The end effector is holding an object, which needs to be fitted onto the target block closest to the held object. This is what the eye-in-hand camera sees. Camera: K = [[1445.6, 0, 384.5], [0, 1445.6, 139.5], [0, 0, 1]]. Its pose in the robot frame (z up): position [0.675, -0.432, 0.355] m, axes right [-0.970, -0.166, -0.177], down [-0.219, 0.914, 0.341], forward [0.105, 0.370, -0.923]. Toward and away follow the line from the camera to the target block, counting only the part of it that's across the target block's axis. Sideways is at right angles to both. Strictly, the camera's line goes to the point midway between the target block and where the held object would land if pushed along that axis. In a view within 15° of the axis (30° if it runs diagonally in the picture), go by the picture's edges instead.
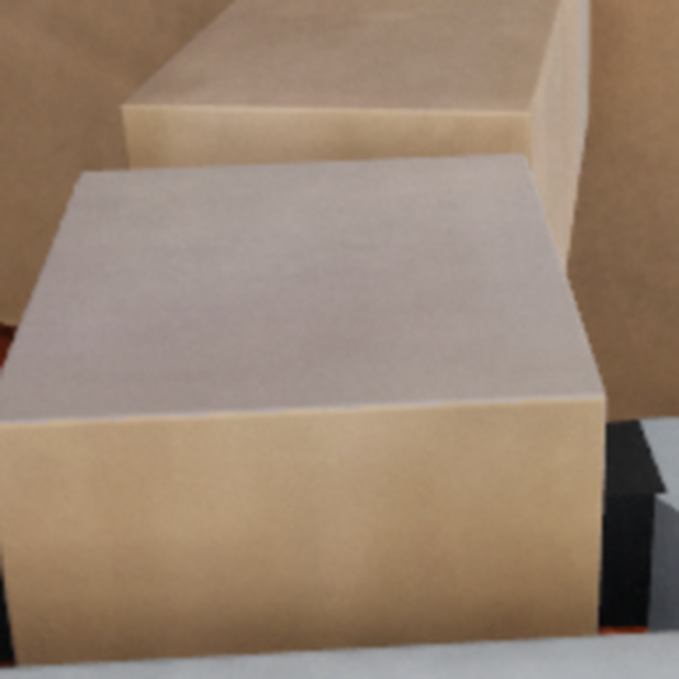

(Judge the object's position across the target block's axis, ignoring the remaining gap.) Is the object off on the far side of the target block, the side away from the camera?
Yes
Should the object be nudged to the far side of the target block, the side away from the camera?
No
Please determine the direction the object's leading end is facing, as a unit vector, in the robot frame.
[0.21, 0.01, -0.98]
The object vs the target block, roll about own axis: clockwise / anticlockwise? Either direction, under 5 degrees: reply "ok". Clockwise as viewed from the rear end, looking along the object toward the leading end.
ok
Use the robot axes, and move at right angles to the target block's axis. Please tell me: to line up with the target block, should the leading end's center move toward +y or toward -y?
-y
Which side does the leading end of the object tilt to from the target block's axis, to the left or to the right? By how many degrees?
12 degrees left
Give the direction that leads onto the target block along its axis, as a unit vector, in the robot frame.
[0.00, 0.00, -1.00]
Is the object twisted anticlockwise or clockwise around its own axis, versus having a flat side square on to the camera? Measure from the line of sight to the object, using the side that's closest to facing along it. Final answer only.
Anticlockwise
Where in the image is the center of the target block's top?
(332, 309)
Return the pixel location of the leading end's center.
(313, 362)
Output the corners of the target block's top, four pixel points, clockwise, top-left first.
(116, 102), (534, 110), (537, 505), (158, 479)
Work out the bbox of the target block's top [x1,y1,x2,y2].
[116, 102, 537, 505]
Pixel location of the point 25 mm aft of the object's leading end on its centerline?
(311, 467)
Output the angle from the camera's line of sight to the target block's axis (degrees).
30
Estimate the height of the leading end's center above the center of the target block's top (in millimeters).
9.2
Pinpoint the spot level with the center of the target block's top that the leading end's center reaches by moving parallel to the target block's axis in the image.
(327, 331)
